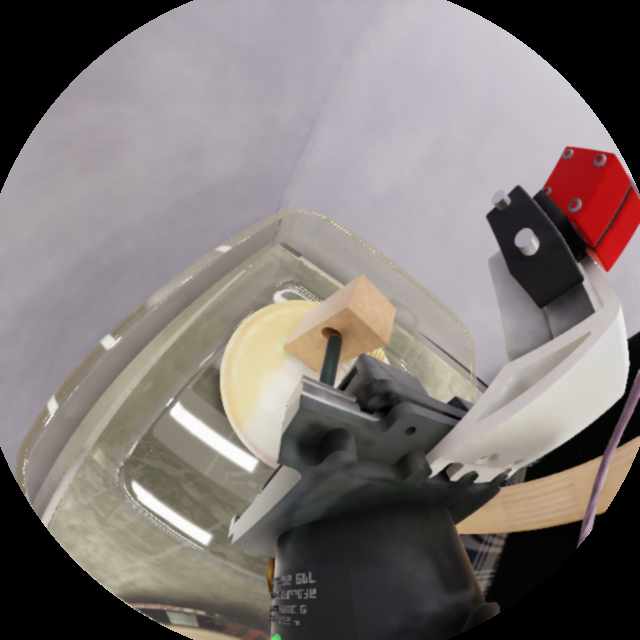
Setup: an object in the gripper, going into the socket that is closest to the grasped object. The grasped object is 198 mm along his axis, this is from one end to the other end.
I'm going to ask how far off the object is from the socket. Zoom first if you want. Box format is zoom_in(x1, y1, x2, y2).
zoom_in(300, 300, 400, 400)
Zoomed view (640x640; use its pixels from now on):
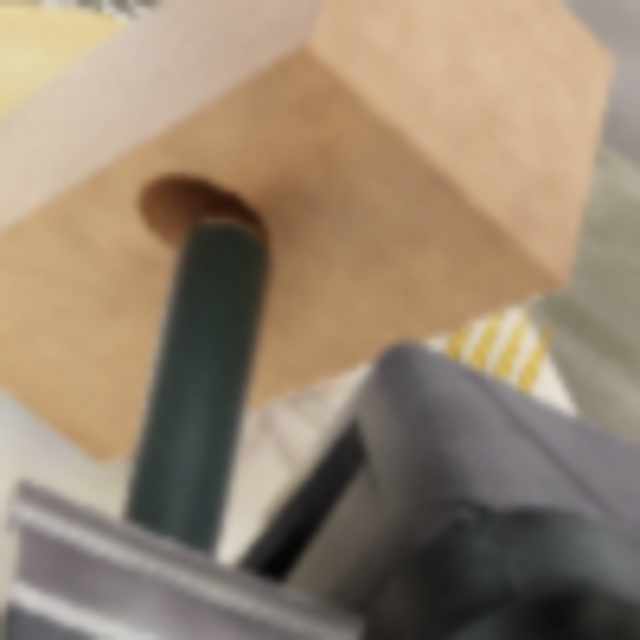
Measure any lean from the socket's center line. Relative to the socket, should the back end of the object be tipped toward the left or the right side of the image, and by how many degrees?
Toward the left side, 9 degrees
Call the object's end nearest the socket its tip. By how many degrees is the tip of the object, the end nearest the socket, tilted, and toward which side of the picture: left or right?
9° to the left
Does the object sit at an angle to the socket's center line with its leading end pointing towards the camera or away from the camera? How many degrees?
4° away
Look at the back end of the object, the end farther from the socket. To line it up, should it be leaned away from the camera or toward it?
Away
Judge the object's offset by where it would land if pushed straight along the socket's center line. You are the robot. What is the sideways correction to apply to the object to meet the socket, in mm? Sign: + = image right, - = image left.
-4.0 mm
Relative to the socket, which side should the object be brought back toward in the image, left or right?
Left
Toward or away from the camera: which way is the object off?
Toward the camera
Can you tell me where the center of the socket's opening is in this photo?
[203, 222]
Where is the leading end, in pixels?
[229, 236]
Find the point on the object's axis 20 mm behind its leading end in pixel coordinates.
[206, 356]
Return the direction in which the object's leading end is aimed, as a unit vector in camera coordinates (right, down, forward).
[0.19, -0.69, 0.70]
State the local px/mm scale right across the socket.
7.5
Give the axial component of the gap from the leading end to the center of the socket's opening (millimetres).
2.3
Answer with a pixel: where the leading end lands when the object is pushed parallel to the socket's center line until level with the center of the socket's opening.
[235, 224]
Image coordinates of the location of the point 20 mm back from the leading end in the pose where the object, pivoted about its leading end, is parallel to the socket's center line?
[178, 353]
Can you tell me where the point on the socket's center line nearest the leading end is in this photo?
[197, 234]
